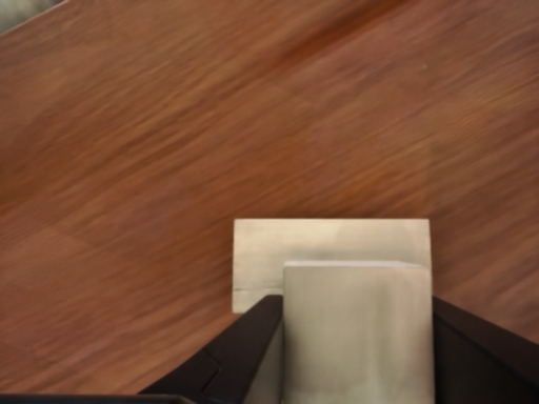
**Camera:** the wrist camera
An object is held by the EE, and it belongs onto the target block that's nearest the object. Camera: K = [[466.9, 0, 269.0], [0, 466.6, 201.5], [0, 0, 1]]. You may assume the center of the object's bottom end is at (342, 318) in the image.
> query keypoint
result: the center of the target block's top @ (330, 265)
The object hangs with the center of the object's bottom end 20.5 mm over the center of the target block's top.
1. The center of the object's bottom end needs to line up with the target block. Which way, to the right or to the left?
left
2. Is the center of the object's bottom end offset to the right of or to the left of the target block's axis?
right
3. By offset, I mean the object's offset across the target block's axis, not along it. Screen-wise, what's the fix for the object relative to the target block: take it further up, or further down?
Take it further up on the screen.
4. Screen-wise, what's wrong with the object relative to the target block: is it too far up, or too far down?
It's too far down on the screen.
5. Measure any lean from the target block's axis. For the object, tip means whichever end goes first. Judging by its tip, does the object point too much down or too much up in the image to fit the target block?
up
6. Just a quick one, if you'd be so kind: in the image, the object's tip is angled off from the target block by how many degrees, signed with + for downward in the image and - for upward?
-5°
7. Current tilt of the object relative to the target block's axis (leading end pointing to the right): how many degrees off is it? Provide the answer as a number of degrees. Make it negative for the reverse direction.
-2
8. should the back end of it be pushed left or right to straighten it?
left
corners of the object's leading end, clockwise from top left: (284, 260), (399, 260), (401, 377), (284, 376)
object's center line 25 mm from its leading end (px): (355, 337)
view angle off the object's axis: 11°
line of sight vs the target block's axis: 3°
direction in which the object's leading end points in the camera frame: [0.05, 0.09, 0.99]
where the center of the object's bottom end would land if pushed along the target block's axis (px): (337, 313)
